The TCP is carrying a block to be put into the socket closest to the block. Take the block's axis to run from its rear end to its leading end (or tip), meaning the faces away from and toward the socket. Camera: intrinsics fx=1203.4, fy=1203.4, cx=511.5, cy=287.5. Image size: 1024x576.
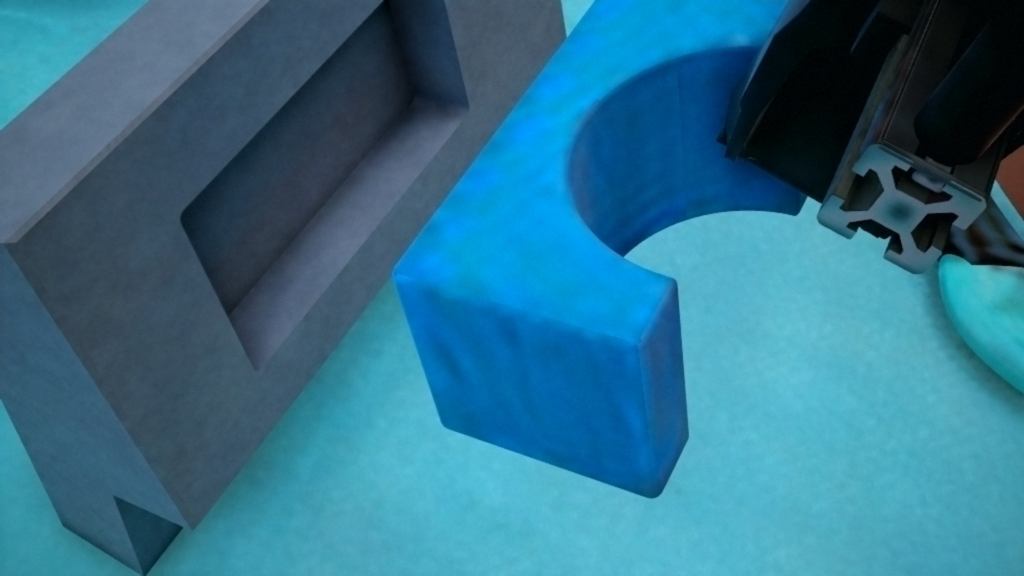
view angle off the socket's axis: 55°
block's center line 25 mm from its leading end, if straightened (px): (712,234)

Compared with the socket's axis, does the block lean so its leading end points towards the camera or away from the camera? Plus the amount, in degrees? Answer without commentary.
towards, 1°

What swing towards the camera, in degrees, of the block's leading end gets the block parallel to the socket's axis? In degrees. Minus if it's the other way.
-1
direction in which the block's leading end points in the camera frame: [-0.87, -0.26, 0.42]
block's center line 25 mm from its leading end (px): (712,236)

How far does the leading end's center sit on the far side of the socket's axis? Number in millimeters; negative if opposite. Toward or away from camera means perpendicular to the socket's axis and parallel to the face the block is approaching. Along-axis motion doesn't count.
-7

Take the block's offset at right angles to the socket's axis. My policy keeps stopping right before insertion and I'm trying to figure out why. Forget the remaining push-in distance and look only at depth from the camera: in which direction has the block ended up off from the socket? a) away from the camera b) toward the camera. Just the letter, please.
b
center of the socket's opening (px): (347,155)
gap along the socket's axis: 34 mm

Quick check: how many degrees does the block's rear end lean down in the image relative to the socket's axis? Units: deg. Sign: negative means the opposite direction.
0

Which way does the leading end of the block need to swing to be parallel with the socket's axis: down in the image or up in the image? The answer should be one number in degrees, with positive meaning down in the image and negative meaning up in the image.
0
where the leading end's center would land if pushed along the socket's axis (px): (322,137)
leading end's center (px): (530,189)
